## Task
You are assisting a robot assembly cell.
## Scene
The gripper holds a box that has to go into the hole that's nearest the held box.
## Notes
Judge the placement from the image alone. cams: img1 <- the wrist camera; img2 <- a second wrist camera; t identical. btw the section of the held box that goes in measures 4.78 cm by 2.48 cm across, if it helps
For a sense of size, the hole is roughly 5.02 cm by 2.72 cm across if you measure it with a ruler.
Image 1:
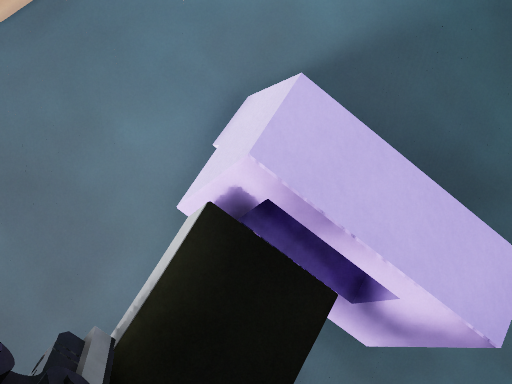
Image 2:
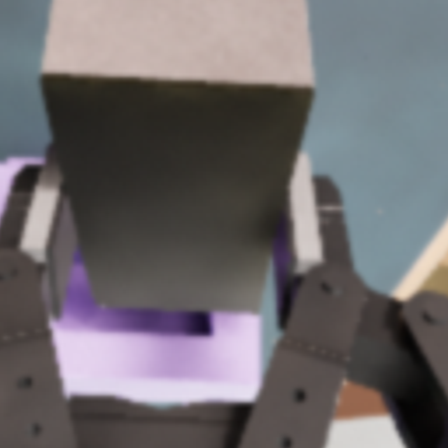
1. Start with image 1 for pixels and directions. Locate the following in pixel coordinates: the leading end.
[259, 252]

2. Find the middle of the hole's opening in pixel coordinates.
[313, 256]

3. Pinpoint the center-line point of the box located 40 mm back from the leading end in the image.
[188, 370]

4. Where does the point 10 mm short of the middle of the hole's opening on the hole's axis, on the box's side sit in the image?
[298, 283]

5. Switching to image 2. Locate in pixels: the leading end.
[179, 271]

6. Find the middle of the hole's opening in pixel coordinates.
[131, 289]

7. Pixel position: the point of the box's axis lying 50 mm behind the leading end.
[180, 191]

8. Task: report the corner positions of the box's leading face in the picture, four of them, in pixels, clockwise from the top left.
[104, 229], [260, 237], [259, 315], [95, 306]

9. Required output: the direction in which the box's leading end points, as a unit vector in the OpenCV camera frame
[0.00, 0.49, 0.87]

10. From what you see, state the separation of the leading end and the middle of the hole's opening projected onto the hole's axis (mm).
8.2 mm

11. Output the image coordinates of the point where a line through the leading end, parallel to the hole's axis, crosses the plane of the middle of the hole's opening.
[179, 280]

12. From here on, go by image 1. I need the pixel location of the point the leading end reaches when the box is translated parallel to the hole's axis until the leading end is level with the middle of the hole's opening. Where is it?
[272, 230]

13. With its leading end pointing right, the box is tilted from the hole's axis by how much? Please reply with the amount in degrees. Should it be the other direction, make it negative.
0

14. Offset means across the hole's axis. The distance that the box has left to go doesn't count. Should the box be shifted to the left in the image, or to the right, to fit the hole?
It should be shifted to the right.

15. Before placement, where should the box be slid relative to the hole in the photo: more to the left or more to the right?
It should be slid more to the right.

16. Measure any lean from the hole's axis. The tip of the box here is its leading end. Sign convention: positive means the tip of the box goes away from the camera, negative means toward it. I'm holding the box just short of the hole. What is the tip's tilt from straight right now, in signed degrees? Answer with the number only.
-3

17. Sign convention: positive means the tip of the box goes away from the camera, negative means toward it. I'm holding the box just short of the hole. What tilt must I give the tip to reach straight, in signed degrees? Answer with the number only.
3

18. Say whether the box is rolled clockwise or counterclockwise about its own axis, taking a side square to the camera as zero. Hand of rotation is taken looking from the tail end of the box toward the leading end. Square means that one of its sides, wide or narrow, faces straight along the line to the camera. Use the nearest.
Clockwise
